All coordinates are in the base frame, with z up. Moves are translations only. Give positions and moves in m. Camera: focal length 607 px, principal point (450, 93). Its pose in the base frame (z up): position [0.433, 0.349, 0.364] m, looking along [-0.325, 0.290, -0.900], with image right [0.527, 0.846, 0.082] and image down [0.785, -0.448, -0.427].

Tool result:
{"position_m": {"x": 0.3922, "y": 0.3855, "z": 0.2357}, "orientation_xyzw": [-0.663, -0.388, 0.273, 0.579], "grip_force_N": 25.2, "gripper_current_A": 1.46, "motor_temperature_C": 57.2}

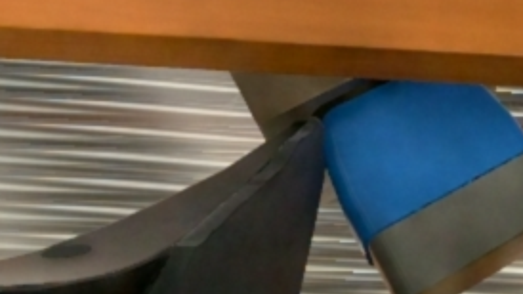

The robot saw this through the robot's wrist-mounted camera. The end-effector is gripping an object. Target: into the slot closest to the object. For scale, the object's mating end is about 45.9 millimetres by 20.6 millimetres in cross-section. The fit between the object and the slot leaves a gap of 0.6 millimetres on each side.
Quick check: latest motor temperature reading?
57.2 C

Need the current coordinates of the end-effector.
{"x": 0.3922, "y": 0.3855, "z": 0.2357}
